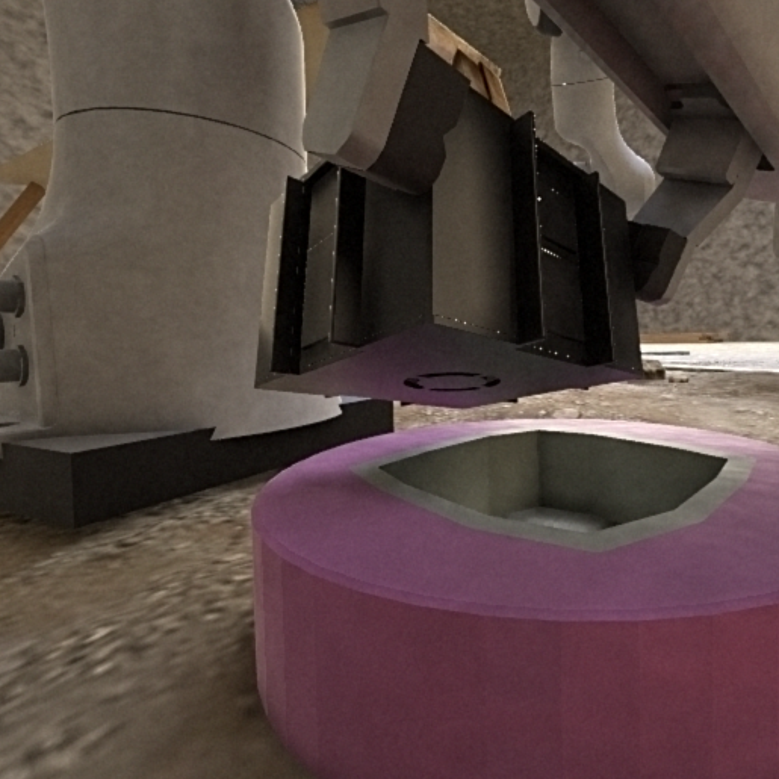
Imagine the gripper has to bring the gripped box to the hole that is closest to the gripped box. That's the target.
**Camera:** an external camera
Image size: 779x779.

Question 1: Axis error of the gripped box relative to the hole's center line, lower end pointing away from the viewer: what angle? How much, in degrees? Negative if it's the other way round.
-16
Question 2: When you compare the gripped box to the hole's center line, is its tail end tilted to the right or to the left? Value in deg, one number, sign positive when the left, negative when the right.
1
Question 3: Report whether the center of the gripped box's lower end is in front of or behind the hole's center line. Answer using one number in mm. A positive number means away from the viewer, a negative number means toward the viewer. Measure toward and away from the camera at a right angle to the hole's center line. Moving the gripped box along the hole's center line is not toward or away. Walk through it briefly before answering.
Lower end at [452, 382], hole at [554, 462]
Gap along the axis ≈ 22.4 mm
Pushed straight in, it lands at [454, 479]
Its miss has a component of 14.6 px toward the viewer
Scale that way ≈ 1.11 px/mm
Offset = 14.6 / 1.11 = 13.2 mm
So: -13.2
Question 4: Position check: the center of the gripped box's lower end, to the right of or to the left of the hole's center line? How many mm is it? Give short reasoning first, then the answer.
Lower end at [452, 382], hole at [554, 462]
Gap along the axis ≈ 22.4 mm
Pushed straight in, it lands at [454, 479]
Its miss has a component of 100.5 px to the left
Scale that way ≈ 4.08 px/mm
Offset = 100.5 / 4.08 = 24.6 mm
So: 24.6 mm left
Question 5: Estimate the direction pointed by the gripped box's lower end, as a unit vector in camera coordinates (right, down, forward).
[0.04, 0.97, -0.24]
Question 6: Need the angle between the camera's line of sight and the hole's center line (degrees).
75
